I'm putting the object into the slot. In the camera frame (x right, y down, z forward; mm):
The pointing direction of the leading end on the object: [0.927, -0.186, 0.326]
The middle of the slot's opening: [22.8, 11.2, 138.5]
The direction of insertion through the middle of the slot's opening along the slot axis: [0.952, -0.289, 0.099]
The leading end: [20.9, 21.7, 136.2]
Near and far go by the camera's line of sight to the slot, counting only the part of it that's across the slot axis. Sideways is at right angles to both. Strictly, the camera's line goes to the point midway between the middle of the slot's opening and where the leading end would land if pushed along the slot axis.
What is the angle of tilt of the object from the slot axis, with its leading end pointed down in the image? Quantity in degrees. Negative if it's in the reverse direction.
+3
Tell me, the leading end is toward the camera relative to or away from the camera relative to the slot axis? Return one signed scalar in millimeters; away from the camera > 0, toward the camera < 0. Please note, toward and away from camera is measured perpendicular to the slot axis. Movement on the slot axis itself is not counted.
0
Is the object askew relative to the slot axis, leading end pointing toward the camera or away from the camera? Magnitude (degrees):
away, 14 degrees
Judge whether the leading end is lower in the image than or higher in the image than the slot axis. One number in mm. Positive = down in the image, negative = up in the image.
+10
